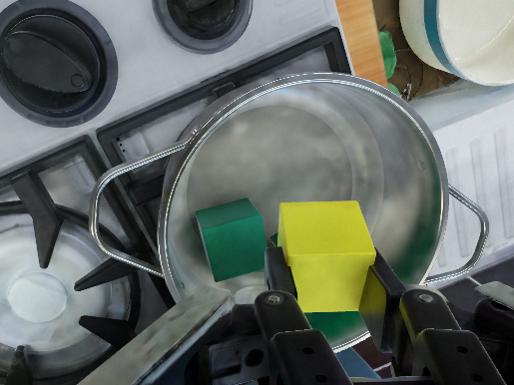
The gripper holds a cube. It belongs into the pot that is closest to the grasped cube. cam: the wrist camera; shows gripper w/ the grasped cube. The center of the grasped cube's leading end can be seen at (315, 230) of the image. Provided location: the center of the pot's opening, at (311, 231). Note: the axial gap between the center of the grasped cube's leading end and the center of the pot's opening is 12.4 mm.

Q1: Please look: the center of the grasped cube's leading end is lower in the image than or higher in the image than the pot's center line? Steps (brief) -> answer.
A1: Leading end at (315, 230), pot at (311, 231)
Gap along the axis ≈ 12.4 mm
Pushed straight in, it lands at (304, 219)
Its miss has a component of 12.4 px toward the top of the picture
Scale that way ≈ 2.22 px/mm
Offset = 12.4 / 2.22 = 5.6 mm
Answer: Higher
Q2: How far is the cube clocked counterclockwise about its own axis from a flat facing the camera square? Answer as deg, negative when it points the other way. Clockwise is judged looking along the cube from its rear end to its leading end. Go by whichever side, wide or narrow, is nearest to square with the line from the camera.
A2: -15
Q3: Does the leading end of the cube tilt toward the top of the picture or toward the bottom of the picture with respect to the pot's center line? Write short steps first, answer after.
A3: Leading end at (315, 230)
20 mm back along its center line: (323, 266)
If it were straight, that would be at (335, 251)
The difference has a component of 16.4 px toward the bottom of the picture
At about 2.55 px/mm, that's 16.4 / 2.55 = 6.4 mm
Its rear end leans asin(6.4 / 20) = 19° that way, so its leading end points toward the top of the picture
Answer: Up
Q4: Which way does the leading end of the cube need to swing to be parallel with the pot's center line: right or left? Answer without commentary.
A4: Left
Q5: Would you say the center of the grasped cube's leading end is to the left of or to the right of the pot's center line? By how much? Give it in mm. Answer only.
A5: Left, 3.4 mm
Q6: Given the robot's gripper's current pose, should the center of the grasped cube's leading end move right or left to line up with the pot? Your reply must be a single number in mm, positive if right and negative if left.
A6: +3.4
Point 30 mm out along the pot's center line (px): (340, 261)
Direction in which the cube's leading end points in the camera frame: [-0.03, -0.65, 0.76]
